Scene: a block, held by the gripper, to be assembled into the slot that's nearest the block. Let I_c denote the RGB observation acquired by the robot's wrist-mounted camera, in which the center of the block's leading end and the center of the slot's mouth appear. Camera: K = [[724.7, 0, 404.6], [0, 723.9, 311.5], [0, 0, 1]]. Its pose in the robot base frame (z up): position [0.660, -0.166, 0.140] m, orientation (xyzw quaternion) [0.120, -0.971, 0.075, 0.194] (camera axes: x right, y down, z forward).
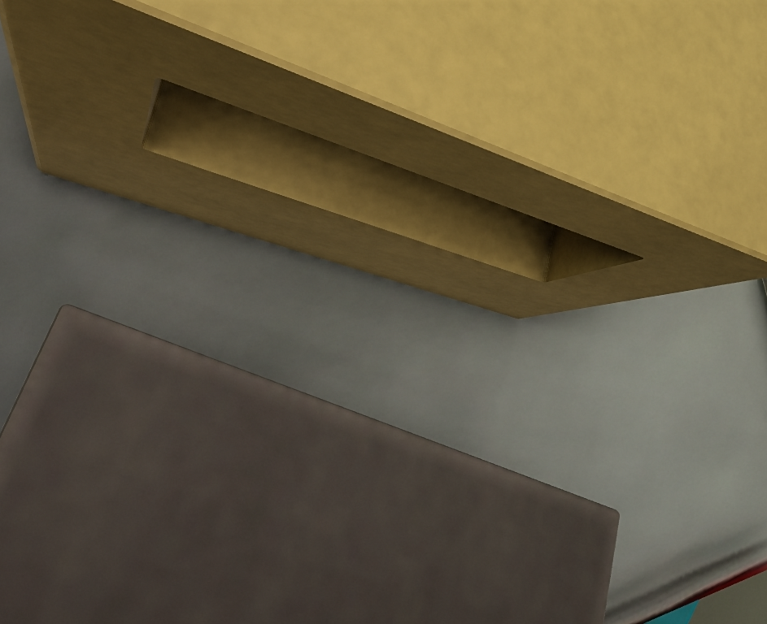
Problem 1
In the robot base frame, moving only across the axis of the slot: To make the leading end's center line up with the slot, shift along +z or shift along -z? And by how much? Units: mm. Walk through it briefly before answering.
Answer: Move right ≈ 0.2 mm, along [-0.95, 0.00, 0.32]
Move farther from the camera ≈ 8.9 mm, along [-0.32, 0.00, -0.95]
z: 0.2 × 0.32 + 8.9 × -0.95 = -8.4 mm
Final answer: 8.4 mm -z
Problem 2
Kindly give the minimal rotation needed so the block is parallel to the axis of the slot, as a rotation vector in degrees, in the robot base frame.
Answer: [-8, 0, 7]
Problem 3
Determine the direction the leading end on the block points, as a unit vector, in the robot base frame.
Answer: [-0.12, -0.98, -0.13]
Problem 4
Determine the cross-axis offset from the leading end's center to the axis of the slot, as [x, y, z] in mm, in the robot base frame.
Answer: [-3.1, 0.0, -8.3]
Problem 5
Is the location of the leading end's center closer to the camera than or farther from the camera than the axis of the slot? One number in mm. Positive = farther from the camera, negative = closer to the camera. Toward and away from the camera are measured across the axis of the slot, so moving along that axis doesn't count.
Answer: -8.9
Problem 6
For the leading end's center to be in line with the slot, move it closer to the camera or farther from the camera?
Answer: Farther
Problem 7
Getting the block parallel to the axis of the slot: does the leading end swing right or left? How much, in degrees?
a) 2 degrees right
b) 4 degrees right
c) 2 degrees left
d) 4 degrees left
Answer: d
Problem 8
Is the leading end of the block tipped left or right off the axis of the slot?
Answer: Right
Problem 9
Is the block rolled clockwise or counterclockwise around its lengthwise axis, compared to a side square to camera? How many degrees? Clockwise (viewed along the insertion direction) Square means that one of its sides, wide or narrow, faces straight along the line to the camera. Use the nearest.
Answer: 20 degrees clockwise
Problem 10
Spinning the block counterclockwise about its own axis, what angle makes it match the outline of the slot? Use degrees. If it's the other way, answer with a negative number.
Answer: 1
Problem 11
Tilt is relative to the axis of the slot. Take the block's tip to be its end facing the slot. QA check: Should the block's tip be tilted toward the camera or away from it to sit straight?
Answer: The tip should be tilted 9° toward the camera.
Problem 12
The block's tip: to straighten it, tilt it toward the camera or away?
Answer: Toward, by 9°.
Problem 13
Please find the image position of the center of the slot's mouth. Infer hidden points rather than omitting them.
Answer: [394, 203]
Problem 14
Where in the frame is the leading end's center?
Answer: [342, 429]
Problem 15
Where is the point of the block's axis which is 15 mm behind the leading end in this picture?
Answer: [306, 552]
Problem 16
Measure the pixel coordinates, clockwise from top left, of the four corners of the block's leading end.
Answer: [62, 299], [623, 511], [509, 506], [55, 345]
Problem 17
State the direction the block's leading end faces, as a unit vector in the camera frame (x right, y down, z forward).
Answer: [0.26, -0.90, 0.35]
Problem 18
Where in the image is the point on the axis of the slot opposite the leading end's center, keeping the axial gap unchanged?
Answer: [344, 430]
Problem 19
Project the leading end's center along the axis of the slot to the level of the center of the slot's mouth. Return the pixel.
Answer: [398, 181]
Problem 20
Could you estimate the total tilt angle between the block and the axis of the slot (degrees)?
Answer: 10
